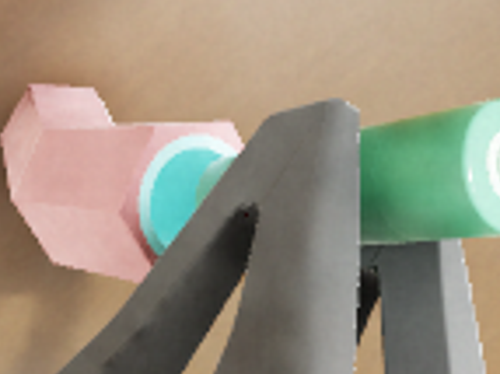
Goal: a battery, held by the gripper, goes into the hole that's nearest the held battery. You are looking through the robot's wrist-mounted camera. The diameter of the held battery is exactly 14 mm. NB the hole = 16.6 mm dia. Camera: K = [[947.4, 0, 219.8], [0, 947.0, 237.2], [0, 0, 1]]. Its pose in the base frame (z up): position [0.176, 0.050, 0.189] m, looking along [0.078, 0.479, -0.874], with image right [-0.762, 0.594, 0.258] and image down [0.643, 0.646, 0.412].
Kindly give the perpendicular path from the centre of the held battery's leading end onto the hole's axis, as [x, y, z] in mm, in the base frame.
[1.6, -1.9, 0.8]

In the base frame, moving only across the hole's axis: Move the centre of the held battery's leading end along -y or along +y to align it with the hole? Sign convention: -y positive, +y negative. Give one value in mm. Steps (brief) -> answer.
Move down in the image ≈ 0.3 mm, along [0.71, 0.60, 0.36]
Move farther from the camera ≈ -2.6 mm, along [-0.54, 0.80, -0.27]
y: 0.3 × 0.6 + -2.6 × 0.8 = -1.9 mm
Answer: 1.9

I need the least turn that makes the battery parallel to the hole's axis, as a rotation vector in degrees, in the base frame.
[-5, 5, -2]

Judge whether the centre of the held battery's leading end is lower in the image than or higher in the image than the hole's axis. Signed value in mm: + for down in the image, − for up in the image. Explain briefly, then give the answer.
Leading end at (233,205), hole at (198,203)
Gap along the axis ≈ 5.1 mm
Pushed straight in, it lands at (213,203)
Its miss has a component of 1.8 px up in the image
Scale that way ≈ 6.76 px/mm
Offset = 1.8 / 6.76 = 0.3 mm
Answer: -0.3

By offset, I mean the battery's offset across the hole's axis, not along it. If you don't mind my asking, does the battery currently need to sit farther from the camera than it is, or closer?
closer

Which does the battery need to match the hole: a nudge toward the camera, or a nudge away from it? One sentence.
It needs a nudge toward the camera.

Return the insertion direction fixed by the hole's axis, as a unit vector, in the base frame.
[0.45, 0.00, -0.89]

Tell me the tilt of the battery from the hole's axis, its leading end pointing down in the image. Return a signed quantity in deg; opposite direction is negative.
8

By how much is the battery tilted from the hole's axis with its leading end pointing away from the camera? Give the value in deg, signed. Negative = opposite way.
1
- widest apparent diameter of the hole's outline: 113 px
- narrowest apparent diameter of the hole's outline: 94 px
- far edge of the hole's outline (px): (243,207)
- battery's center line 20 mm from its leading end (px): (323,192)
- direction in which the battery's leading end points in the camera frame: [-0.57, 0.05, 0.82]
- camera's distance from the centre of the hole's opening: 14.0 cm
